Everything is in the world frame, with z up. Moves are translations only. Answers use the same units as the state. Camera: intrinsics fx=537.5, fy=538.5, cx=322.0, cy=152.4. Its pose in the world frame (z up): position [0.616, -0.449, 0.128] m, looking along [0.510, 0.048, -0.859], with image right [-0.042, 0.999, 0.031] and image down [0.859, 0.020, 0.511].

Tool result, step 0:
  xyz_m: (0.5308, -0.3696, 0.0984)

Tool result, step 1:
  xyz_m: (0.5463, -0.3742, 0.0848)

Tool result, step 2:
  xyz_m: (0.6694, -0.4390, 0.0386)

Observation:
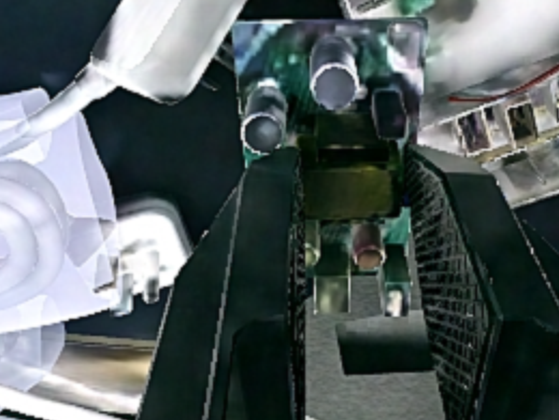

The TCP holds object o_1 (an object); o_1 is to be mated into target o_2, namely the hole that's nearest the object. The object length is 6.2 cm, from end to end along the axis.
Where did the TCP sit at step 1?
(0.5463, -0.3742, 0.0848)

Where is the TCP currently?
(0.6694, -0.4390, 0.0386)

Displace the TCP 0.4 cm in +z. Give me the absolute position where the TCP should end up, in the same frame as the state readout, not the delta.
(0.6694, -0.4390, 0.0426)

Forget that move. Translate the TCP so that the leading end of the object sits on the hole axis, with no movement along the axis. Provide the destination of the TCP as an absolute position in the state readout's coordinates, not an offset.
(0.6665, -0.4206, 0.0401)
